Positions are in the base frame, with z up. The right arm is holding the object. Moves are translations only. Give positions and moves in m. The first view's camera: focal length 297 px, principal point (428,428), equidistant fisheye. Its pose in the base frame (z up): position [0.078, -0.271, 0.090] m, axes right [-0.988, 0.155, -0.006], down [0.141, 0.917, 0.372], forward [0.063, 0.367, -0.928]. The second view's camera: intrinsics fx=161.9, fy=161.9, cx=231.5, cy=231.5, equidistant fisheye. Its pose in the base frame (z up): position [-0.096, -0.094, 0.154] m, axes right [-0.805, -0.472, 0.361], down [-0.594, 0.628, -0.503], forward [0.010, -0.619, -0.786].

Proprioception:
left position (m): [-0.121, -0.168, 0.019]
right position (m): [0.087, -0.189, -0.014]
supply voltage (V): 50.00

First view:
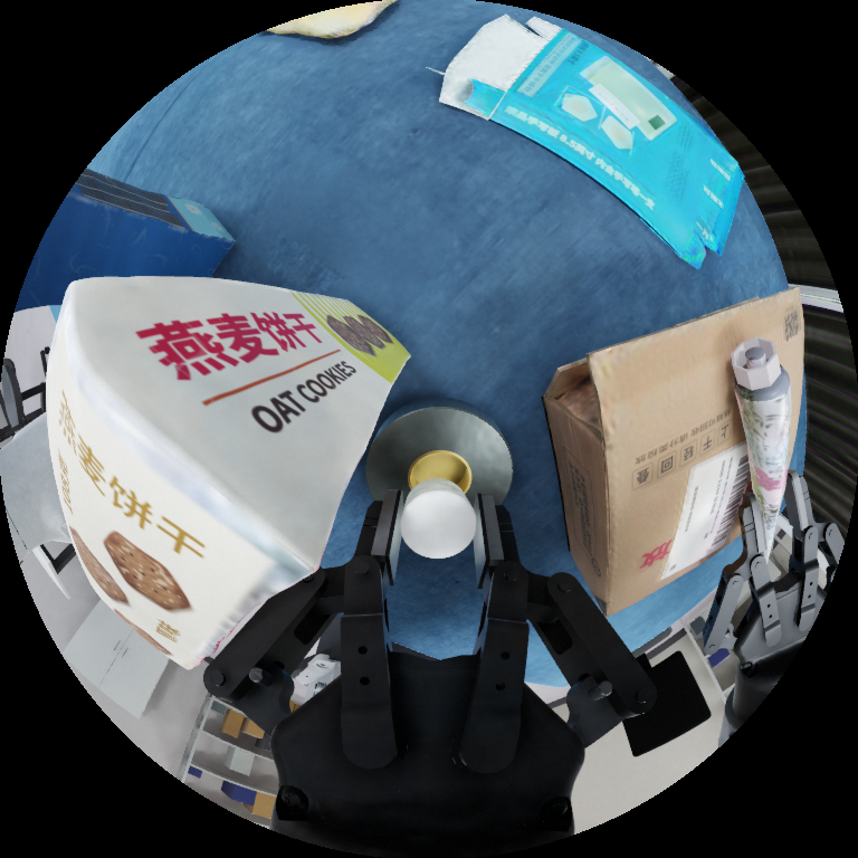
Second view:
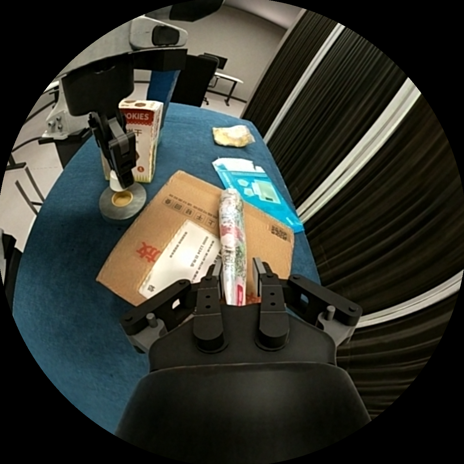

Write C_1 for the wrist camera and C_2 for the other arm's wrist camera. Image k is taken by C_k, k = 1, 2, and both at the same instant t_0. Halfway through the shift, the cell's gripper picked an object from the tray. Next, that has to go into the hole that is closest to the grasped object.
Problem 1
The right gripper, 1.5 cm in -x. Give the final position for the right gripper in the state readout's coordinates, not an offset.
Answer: [0.072, -0.189, -0.014]
